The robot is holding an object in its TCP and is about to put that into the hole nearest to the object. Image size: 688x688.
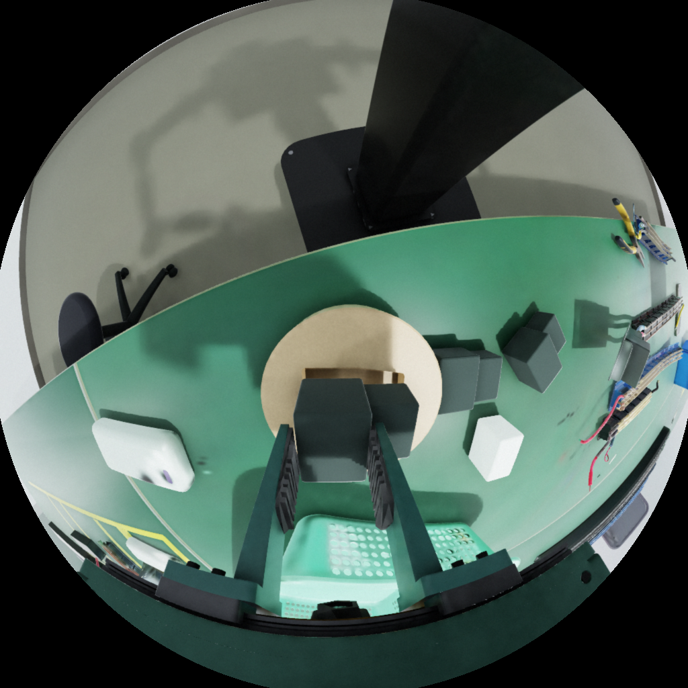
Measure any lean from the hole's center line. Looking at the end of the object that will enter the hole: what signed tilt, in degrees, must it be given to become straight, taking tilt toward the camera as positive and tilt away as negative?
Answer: -5°
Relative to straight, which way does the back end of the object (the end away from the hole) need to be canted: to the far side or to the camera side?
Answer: Camera side
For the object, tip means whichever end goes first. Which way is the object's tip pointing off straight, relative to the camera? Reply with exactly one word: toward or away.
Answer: toward
